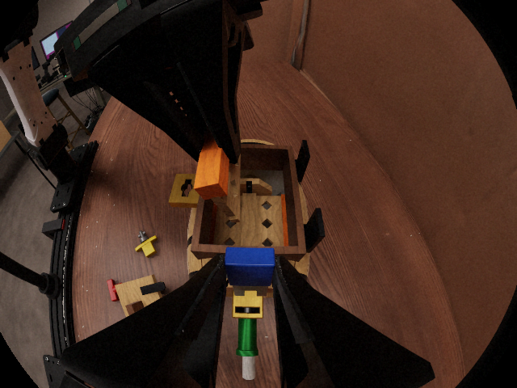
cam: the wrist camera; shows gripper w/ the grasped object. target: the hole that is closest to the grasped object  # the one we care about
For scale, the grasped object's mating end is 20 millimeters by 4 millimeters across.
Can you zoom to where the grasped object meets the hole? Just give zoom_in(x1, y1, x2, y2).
zoom_in(200, 230, 300, 330)
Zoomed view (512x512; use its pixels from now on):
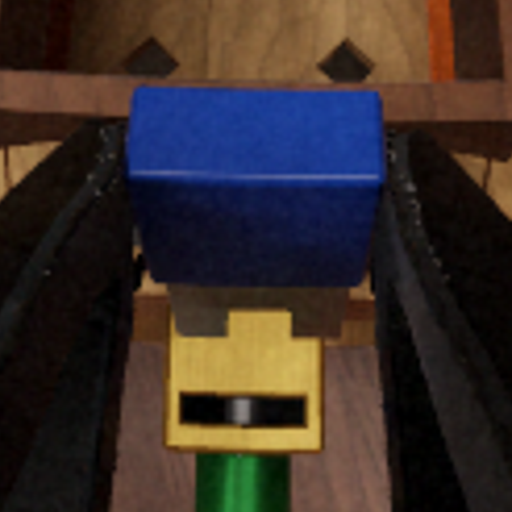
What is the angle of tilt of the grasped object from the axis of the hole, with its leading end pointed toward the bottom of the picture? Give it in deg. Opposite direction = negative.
15
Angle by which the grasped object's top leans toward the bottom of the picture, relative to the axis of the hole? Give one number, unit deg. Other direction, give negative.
-15
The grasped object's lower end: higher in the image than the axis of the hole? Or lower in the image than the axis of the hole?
higher
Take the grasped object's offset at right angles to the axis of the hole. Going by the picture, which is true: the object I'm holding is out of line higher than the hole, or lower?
higher
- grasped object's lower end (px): [259, 331]
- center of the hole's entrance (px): [243, 410]
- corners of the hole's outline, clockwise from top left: [181, 393], [306, 395], [306, 425], [181, 423]
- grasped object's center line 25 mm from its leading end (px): [257, 254]
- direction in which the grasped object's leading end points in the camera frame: [-0.03, 0.74, 0.67]
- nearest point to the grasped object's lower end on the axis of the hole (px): [242, 406]
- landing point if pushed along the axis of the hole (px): [255, 357]
